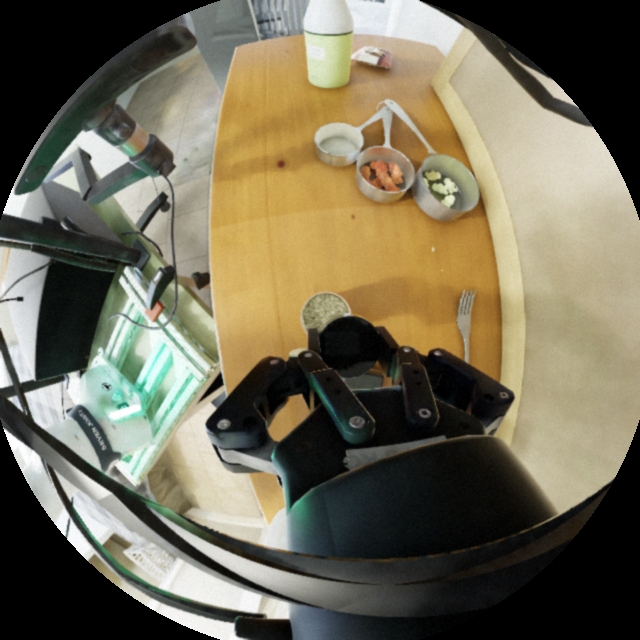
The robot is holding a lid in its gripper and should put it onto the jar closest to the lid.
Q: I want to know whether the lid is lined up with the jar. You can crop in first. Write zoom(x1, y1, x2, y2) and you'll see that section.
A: zoom(260, 270, 430, 440)
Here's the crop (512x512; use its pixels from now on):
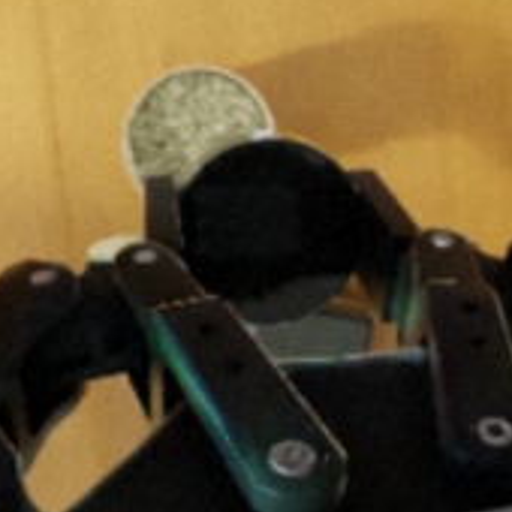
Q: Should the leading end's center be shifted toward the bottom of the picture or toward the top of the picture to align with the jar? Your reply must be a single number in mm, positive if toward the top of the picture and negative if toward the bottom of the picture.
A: 19
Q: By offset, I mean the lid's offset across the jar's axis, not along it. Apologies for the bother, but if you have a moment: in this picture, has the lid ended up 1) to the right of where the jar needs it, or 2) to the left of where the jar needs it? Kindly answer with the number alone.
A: 1
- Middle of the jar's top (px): (198,142)
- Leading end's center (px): (262,221)
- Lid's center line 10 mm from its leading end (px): (268,233)
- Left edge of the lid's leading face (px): (169,223)
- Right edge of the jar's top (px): (267,142)
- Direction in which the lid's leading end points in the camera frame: [-0.03, -0.18, 0.98]
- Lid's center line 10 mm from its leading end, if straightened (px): (266,228)
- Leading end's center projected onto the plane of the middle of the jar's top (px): (256,211)
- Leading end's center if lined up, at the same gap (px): (198,144)
